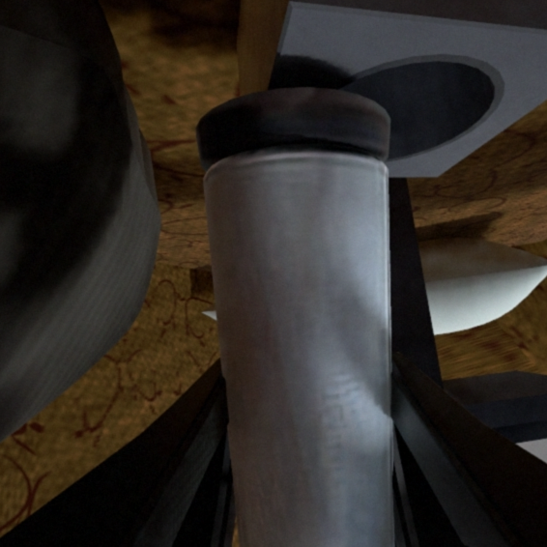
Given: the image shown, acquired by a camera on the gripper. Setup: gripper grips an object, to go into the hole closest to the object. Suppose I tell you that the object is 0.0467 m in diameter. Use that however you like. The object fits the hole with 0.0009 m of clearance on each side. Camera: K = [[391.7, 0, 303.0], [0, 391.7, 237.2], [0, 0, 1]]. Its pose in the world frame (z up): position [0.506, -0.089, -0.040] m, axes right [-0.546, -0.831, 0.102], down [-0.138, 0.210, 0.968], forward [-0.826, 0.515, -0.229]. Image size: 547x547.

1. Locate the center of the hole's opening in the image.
(396, 122)
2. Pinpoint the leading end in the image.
(293, 136)
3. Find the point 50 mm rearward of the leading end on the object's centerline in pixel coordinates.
(306, 344)
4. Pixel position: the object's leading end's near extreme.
(269, 88)
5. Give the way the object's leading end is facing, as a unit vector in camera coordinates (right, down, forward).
[-0.06, -0.99, 0.14]
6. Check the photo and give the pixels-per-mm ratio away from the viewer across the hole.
1.8
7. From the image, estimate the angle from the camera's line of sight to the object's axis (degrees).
67.2°
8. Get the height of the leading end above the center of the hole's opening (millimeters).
5 mm
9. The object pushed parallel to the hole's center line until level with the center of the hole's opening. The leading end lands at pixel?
(291, 117)
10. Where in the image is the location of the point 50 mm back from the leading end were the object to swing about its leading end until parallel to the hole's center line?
(316, 345)
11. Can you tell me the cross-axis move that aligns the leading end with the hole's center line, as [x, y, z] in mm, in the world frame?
[-21.3, -19.5, 0.0]
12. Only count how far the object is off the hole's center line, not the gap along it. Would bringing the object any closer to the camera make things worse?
Yes
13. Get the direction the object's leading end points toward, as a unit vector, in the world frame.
[0.05, -0.08, -1.00]
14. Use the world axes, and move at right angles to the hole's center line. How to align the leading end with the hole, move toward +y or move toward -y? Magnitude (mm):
-y, 19 mm
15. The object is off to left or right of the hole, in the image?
Left
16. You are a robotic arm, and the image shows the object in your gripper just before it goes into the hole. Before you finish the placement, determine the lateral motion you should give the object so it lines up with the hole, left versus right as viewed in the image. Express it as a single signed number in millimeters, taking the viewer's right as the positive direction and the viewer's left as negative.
+26 mm
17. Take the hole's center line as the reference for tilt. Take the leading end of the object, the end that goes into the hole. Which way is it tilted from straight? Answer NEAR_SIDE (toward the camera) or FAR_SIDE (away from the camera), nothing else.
NEAR_SIDE
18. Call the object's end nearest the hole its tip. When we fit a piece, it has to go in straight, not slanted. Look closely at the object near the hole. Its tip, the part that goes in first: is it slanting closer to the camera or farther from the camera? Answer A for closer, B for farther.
A
